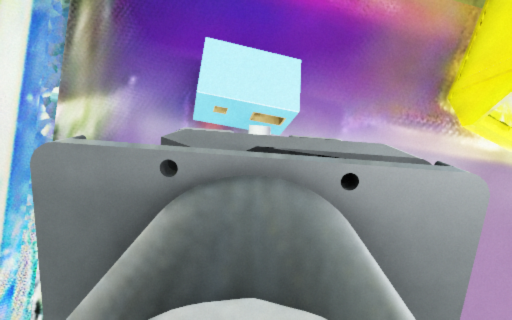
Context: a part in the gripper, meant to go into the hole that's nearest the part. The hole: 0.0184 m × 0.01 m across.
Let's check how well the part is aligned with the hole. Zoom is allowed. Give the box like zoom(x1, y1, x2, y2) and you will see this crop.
zoom(220, 70, 320, 170)
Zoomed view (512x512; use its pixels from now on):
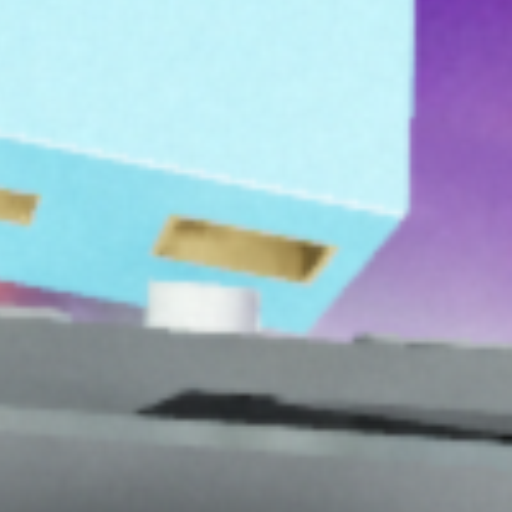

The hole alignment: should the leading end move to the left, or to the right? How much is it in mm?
4 mm right

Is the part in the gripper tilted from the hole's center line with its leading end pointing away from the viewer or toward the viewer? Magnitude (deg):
3.9° toward

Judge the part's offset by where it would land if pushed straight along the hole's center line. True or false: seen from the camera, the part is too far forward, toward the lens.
True

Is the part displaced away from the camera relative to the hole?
No

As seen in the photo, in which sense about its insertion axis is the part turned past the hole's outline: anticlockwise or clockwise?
anticlockwise

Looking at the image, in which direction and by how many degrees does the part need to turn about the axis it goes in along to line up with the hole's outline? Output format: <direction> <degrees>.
clockwise 11.9
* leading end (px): (204, 292)
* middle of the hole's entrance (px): (243, 251)
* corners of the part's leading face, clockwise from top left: (148, 280), (261, 289), (258, 304), (147, 295)
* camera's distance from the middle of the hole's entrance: 18.6 cm
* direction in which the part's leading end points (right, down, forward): [0.07, -0.96, 0.27]
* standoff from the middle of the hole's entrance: 7 mm
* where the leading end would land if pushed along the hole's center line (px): (208, 239)
